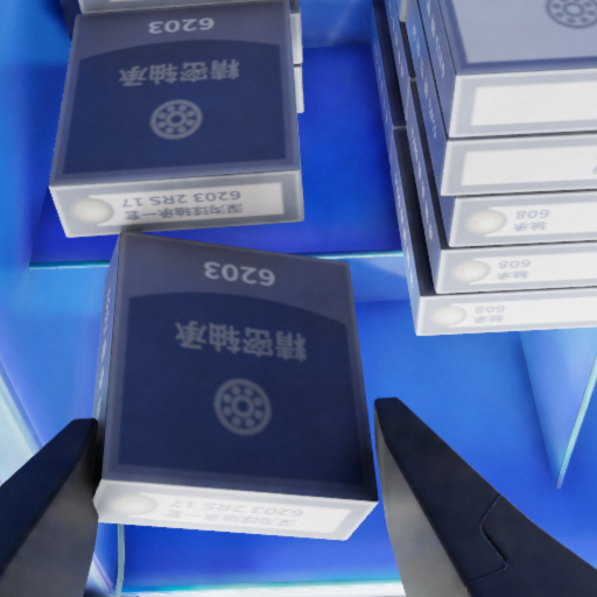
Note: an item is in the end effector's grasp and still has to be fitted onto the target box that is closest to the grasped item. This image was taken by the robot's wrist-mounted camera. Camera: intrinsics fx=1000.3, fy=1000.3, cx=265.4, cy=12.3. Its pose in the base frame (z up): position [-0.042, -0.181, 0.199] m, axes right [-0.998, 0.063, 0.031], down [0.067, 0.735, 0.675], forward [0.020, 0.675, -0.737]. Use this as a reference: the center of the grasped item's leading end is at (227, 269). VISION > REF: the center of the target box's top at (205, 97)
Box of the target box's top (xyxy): [100, 65, 305, 127]
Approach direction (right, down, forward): [-0.03, -0.68, 0.74]
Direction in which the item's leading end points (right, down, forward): [-0.04, -0.66, 0.75]
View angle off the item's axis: 56 deg
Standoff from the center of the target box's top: 47.0 mm
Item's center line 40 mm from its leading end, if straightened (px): (228, 479)
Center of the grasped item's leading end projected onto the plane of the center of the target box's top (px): (226, 91)
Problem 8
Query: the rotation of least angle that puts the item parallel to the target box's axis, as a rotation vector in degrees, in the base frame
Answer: [-1, 1, 0]
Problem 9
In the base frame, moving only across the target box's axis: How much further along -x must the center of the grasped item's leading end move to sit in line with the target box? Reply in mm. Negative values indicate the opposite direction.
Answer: -5.1
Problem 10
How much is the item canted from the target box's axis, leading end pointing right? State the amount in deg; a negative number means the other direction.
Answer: -1
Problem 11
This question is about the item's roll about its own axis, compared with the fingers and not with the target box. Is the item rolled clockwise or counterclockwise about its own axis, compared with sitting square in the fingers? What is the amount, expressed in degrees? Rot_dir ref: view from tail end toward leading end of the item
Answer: Clockwise, 20 deg
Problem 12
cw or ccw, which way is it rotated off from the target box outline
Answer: cw
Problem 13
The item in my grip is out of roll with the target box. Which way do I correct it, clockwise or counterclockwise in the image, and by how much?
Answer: Counterclockwise, by 20°.
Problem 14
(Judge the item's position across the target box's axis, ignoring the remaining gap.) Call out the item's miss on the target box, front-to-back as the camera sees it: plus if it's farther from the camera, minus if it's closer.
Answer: -2.0 mm
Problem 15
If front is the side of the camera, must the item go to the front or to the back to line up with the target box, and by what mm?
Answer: To the back, 2.0 mm.
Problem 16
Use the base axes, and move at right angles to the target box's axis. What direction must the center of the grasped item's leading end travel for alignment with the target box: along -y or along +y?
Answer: +y
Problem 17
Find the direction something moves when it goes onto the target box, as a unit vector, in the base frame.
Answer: [0.00, 0.00, -1.00]
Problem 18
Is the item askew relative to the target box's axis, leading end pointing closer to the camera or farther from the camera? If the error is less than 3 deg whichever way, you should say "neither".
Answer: neither
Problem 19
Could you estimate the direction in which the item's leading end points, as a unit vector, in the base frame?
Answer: [0.01, 0.01, -1.00]
